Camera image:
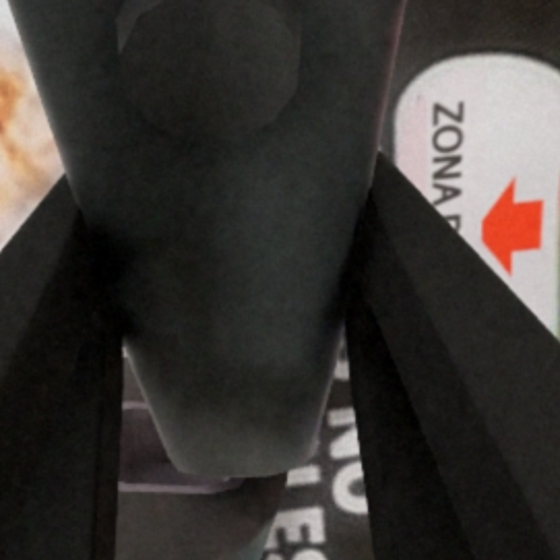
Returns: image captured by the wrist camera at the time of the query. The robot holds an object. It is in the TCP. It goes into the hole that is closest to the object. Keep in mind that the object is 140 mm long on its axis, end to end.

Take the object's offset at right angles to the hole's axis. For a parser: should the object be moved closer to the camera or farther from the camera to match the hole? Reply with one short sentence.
It should be moved farther from the camera.

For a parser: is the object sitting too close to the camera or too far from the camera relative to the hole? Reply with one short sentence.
It is too close to the camera.

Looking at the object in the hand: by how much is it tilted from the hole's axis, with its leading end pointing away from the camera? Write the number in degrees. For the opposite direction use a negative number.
+10

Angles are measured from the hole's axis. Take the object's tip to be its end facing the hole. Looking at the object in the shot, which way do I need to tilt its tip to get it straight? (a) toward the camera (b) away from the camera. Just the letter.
a

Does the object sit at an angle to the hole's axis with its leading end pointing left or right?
right

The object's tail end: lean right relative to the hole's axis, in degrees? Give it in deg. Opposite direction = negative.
-7

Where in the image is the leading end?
(241,450)

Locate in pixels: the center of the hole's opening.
(167,445)

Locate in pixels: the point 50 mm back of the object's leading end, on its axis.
(231,290)

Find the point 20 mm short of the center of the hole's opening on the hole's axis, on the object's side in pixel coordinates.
(172,381)

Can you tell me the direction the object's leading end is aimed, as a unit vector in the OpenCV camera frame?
[0.05, 0.60, 0.80]

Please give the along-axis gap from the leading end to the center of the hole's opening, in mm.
4.9 mm

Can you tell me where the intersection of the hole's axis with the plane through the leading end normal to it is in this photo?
(168,430)

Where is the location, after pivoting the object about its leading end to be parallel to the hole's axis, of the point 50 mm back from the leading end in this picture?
(289,242)

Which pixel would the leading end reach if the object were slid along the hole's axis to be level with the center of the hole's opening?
(237,464)
